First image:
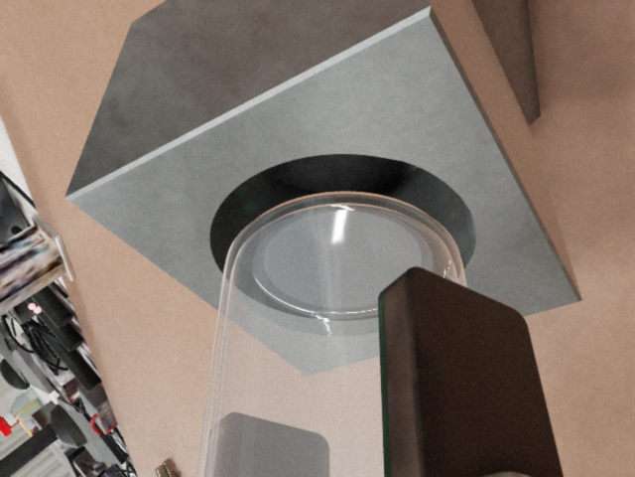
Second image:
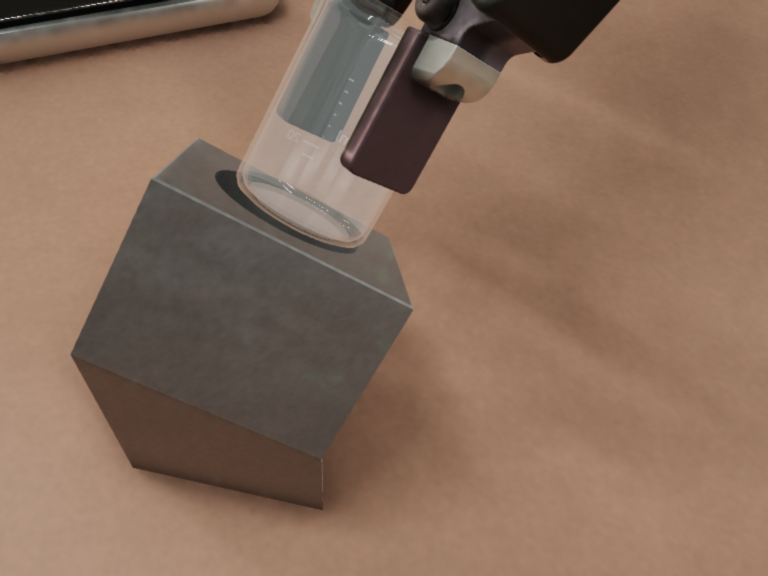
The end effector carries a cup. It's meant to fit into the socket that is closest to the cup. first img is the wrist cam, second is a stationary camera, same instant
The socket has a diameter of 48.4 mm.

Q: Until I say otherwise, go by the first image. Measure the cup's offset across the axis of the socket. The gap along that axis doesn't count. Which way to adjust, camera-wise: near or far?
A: Near.

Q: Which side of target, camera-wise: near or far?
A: Far.

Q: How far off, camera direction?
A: 3.2 mm too far from the camera.
